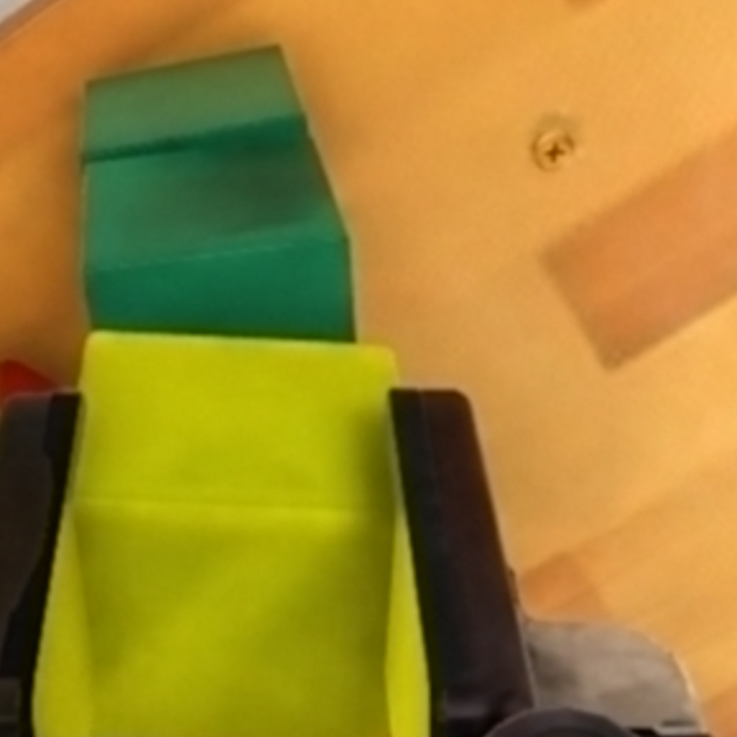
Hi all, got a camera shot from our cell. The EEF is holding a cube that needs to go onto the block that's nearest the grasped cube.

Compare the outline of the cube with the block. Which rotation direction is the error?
Clockwise
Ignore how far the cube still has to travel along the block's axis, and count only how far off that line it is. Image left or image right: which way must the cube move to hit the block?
Image right
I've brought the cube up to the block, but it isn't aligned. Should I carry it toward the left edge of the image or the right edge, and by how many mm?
The right edge, 0.8 mm
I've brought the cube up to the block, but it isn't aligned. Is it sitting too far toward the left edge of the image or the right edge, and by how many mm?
The left edge, 0.8 mm
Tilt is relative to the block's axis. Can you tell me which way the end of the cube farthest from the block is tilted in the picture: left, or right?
Left
